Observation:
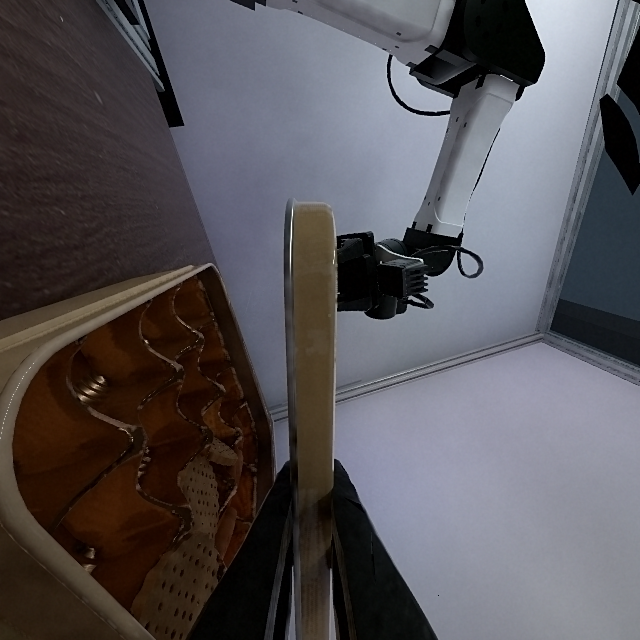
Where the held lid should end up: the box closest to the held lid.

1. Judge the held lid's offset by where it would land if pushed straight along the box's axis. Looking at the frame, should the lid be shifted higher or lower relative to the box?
Lower
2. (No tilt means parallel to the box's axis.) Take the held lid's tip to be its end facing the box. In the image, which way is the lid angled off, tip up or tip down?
Tip up
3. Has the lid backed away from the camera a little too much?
Yes
